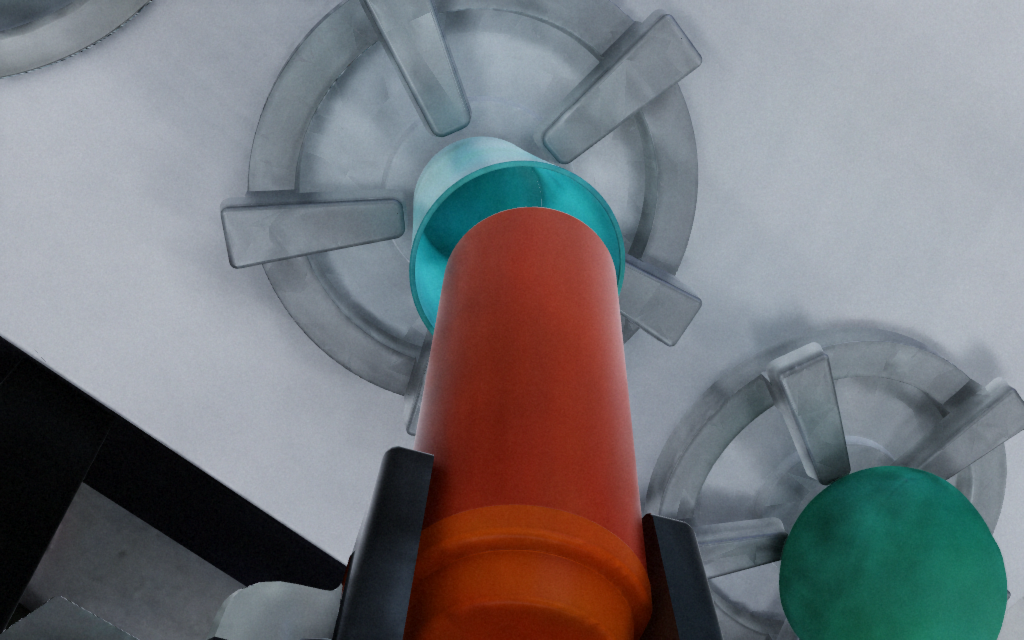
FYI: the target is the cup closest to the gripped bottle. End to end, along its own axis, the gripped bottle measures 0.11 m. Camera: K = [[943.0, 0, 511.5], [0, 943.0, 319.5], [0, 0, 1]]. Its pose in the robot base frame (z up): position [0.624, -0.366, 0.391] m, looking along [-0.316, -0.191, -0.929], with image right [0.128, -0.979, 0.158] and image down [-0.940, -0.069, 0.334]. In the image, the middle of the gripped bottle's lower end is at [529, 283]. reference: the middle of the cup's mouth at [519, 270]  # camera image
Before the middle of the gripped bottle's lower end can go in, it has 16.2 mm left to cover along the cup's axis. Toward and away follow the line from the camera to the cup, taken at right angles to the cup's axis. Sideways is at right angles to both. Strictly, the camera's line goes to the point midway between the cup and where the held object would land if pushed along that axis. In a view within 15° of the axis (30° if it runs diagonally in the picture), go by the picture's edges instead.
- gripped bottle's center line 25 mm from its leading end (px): [533, 348]
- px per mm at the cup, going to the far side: 4.3
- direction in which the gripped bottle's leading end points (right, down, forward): [-0.01, -0.51, 0.86]
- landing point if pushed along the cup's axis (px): [516, 261]
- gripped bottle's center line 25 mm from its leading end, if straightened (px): [554, 324]

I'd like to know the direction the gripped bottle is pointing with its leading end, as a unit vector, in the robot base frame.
[0.20, -0.12, -0.97]

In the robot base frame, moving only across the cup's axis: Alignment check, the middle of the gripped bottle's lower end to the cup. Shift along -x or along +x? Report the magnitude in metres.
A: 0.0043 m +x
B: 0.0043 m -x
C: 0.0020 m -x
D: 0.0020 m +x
C

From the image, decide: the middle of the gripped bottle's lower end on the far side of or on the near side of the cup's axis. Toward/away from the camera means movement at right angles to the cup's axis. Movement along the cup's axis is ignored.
near side

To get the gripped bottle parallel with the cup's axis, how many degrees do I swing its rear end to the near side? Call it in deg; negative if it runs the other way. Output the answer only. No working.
5

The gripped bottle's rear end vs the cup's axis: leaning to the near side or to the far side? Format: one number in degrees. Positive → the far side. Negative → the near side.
5

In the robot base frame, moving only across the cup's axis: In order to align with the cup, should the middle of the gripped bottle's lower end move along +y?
no

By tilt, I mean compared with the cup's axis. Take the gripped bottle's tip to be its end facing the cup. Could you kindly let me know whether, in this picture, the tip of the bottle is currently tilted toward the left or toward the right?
The tip is tilted toward the right.

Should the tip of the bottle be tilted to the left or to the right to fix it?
The tip should be tilted to the left.

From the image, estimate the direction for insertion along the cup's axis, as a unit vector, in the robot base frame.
[0.00, 0.00, -1.00]
